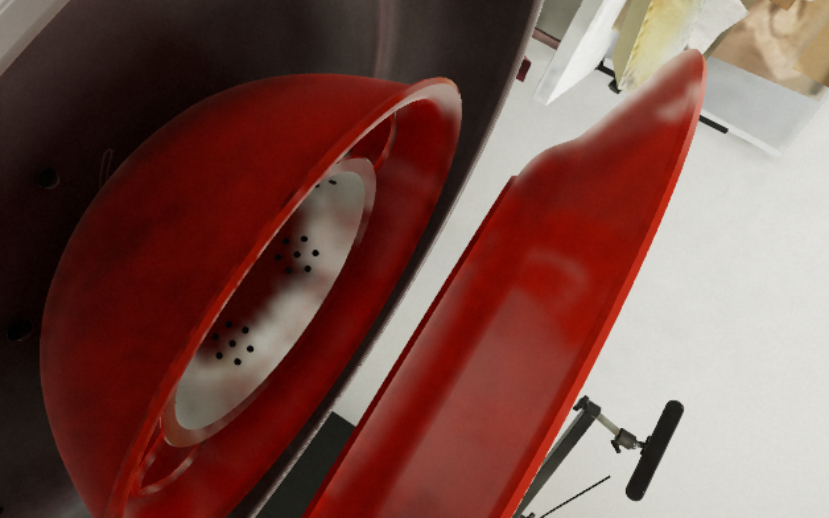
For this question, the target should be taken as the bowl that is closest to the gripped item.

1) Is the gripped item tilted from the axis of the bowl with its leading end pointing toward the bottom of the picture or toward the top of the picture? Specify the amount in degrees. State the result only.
1° down

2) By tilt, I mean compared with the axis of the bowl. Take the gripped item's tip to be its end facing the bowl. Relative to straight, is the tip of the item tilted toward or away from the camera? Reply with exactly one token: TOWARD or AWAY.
TOWARD

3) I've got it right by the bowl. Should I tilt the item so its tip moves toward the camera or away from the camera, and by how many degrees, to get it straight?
Tip away from the camera, 4°

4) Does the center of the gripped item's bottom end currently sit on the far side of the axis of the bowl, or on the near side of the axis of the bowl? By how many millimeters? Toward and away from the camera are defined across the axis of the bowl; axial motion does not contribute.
29.1 mm to the far side

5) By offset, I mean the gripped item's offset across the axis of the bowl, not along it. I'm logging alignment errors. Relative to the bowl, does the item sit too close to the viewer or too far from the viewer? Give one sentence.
It sits too far from the viewer.

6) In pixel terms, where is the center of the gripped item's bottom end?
[396, 365]

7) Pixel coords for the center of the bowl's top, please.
[323, 327]

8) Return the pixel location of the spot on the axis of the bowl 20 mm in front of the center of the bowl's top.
[378, 362]

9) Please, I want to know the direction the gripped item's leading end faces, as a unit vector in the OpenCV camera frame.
[-0.85, -0.52, 0.08]

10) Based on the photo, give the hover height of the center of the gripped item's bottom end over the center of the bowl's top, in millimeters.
22.6

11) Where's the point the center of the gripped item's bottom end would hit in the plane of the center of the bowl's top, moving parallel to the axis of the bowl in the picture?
[342, 330]
